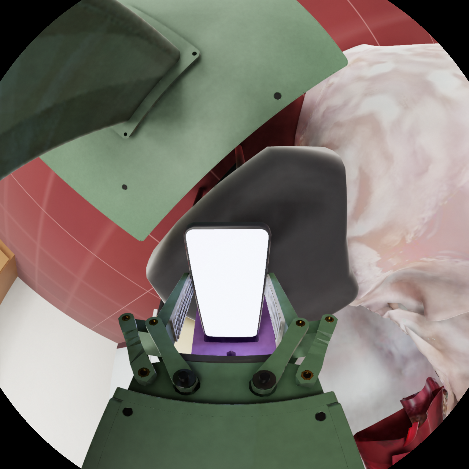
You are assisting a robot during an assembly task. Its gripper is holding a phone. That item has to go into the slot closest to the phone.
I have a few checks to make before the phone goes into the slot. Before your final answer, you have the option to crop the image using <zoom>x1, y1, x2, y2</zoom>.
<zoom>140, 200, 320, 380</zoom>
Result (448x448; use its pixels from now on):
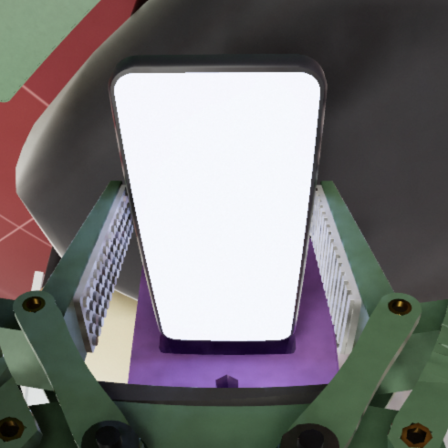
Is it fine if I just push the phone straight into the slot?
No. Tilt the phone's rear end 8 degrees closer to the camera, pivoting on its leading end. Then push it straight in.
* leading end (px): (227, 336)
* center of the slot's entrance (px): (227, 343)
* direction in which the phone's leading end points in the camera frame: [0.01, 0.86, 0.50]
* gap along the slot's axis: 11 mm
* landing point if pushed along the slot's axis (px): (227, 343)
